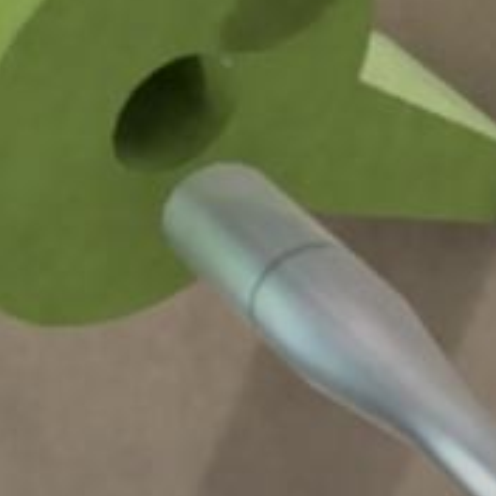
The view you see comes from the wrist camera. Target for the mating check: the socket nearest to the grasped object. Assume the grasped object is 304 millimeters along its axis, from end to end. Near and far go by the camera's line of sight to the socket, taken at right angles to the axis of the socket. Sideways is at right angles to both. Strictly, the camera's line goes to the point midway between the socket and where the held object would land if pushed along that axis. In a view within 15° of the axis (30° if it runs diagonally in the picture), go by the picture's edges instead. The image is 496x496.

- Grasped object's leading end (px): (218, 213)
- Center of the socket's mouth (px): (177, 114)
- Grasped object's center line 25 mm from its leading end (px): (333, 316)
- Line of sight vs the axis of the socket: 55°
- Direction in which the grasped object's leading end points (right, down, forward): [-0.58, -0.50, 0.65]
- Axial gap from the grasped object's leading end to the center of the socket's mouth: 13.6 mm
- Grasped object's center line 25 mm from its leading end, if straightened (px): (361, 341)
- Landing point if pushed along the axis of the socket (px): (146, 148)
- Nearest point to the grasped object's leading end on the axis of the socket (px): (250, 178)
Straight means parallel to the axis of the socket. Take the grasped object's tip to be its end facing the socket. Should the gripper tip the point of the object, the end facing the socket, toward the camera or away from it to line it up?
Toward the camera
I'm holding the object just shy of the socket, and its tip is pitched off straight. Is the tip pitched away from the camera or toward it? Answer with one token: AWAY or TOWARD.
AWAY
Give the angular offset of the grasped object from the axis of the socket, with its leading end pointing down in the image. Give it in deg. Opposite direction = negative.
0
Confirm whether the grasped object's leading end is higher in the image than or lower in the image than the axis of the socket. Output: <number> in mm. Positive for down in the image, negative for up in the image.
5.5
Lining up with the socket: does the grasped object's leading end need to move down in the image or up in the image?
Up
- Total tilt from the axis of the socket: 16°
